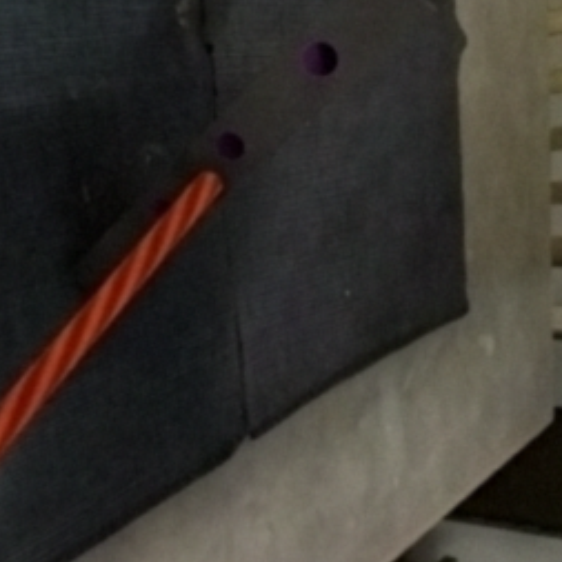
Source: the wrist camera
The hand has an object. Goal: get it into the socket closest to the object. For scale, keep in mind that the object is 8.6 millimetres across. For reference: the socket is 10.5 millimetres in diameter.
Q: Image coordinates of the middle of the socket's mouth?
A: [229, 145]
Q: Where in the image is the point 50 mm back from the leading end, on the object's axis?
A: [136, 268]
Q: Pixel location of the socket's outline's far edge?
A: [221, 154]
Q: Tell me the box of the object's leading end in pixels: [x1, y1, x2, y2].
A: [197, 171, 222, 193]
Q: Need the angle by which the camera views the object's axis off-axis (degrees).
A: 40.5°
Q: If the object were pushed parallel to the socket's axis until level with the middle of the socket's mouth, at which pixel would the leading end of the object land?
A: [232, 158]
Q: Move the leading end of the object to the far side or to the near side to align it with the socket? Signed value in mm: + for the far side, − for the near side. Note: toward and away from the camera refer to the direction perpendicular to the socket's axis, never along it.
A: -3
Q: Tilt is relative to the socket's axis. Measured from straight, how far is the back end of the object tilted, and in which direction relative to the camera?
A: 2.6°, toward the camera
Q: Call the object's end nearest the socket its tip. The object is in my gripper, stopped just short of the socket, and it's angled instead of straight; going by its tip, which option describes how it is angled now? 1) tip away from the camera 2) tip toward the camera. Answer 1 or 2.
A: 1
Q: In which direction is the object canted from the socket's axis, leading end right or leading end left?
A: left
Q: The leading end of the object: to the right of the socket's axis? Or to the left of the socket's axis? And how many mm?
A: right, 4 mm
